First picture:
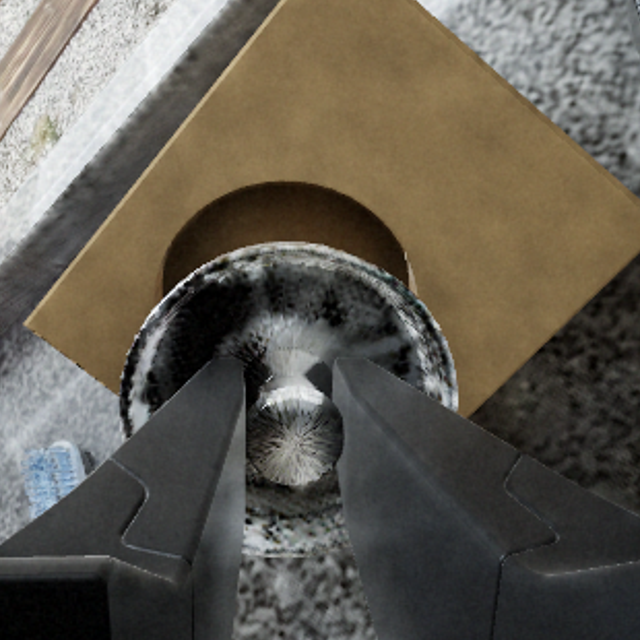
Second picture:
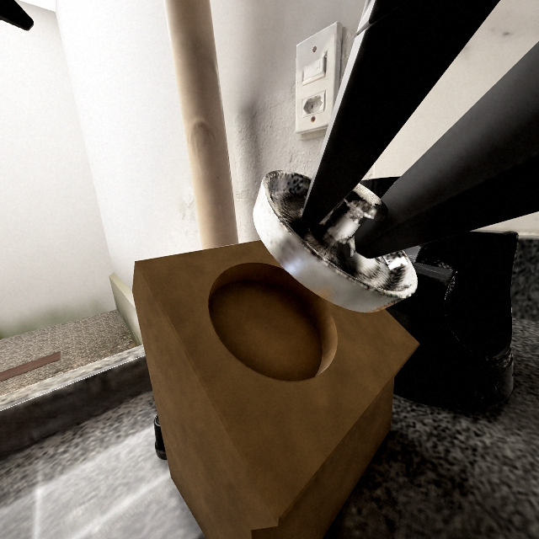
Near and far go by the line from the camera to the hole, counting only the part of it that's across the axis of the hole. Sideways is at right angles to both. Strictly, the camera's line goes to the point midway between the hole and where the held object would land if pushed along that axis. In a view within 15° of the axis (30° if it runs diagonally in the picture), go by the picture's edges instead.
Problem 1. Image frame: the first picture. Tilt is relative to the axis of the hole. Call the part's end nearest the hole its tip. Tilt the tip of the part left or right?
Right
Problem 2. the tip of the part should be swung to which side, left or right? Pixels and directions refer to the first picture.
right
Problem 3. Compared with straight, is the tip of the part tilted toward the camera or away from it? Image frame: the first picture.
The tip is tilted 2° away from the camera.
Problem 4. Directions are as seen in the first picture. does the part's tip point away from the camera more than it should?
yes
